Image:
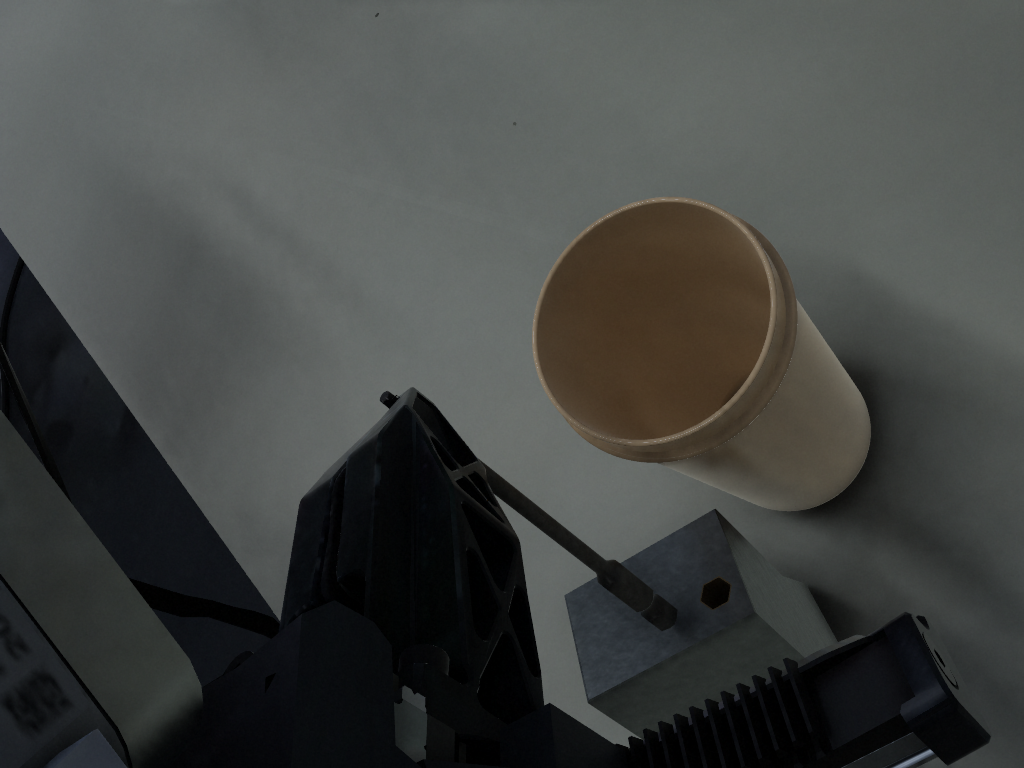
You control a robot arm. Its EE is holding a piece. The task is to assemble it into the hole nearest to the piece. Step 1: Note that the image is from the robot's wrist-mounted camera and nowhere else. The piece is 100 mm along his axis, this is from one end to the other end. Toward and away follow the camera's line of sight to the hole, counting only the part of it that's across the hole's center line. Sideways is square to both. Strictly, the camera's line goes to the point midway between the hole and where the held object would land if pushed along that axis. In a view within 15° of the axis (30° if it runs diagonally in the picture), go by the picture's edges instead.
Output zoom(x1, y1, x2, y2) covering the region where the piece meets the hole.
zoom(600, 520, 780, 700)
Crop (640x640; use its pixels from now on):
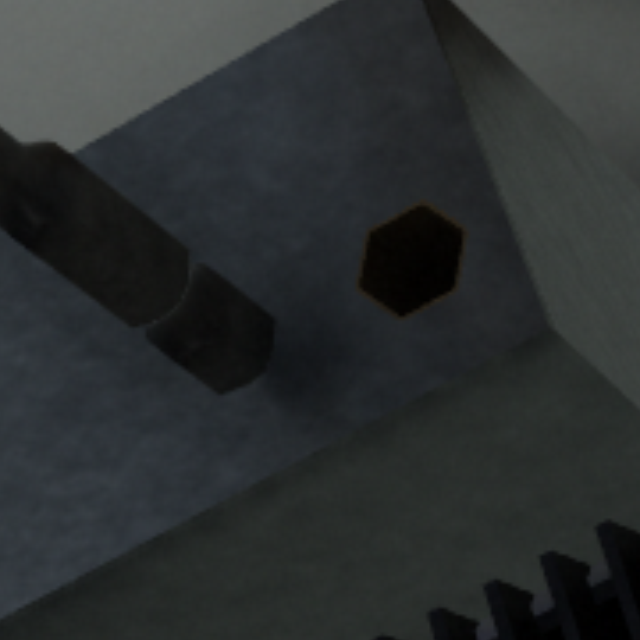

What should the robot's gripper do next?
Move the piece 12.1 mm toward the top of the picture and 1.9 mm toward the viewer. Then guide it straight in.
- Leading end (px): (237, 350)
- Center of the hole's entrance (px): (411, 259)
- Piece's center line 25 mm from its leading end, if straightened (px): (34, 182)
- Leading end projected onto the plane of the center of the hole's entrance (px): (277, 383)
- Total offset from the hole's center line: 12.3 mm
